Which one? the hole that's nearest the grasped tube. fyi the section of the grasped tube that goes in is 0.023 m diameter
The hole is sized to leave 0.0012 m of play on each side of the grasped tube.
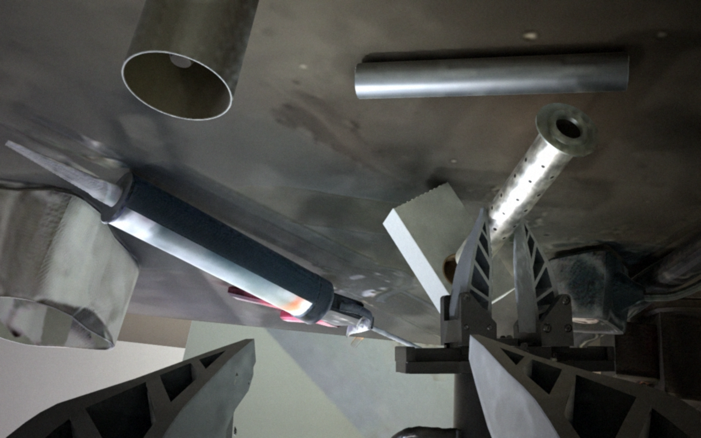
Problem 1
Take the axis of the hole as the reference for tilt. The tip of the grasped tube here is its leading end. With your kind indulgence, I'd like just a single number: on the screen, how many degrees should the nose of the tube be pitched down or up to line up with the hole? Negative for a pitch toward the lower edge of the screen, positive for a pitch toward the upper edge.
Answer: +8.4°
